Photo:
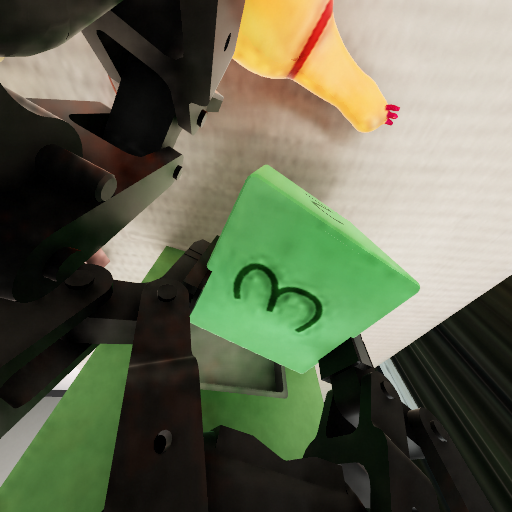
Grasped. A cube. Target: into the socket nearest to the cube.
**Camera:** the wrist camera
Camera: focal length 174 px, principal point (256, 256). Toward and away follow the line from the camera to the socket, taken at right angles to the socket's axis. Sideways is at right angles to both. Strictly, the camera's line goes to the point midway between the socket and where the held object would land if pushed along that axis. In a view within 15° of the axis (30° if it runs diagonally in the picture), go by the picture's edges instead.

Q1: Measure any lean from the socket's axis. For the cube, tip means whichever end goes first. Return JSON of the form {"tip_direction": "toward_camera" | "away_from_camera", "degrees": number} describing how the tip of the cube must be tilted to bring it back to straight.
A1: {"tip_direction": "away_from_camera", "degrees": 7}
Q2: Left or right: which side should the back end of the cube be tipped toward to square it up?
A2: Left
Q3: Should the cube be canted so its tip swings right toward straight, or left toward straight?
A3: Right
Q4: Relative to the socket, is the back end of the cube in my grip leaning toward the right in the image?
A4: Yes
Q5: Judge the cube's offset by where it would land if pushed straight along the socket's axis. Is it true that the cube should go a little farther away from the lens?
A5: No
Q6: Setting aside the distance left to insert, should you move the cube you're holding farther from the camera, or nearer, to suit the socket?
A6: Nearer
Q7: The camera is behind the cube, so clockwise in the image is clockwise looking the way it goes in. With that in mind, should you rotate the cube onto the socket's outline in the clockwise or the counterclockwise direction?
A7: Rotate it in the counterclockwise direction.
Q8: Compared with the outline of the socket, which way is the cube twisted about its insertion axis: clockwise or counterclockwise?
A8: It's twisted clockwise.
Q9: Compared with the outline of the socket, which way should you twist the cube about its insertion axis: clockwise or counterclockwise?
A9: Twist it counterclockwise.
